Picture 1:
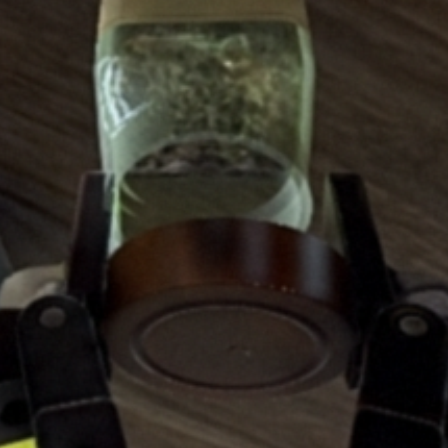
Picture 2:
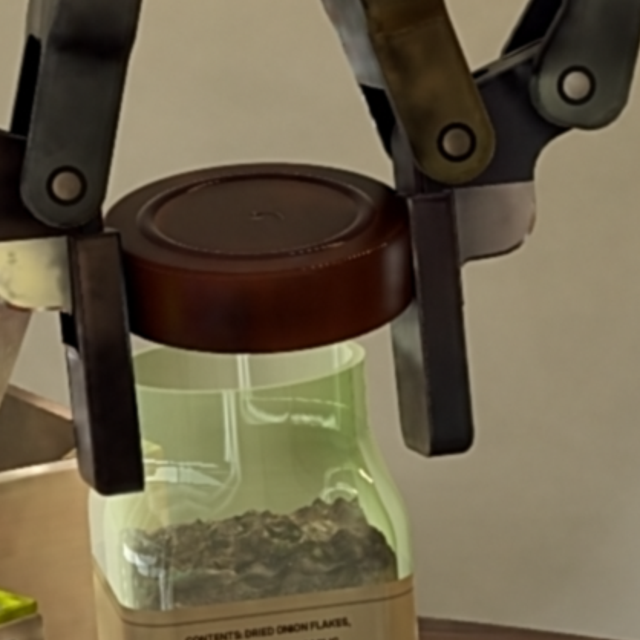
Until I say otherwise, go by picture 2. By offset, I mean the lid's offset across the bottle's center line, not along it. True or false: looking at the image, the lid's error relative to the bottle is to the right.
True

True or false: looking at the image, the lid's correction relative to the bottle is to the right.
False

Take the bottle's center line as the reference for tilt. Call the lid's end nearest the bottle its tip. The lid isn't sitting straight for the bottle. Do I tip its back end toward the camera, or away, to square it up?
Away

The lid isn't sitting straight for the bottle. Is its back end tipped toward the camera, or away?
Toward

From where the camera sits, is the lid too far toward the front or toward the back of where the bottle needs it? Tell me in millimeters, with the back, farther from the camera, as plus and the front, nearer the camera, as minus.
-7.1 mm

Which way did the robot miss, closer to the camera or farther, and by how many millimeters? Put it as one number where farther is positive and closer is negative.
-7.1 mm
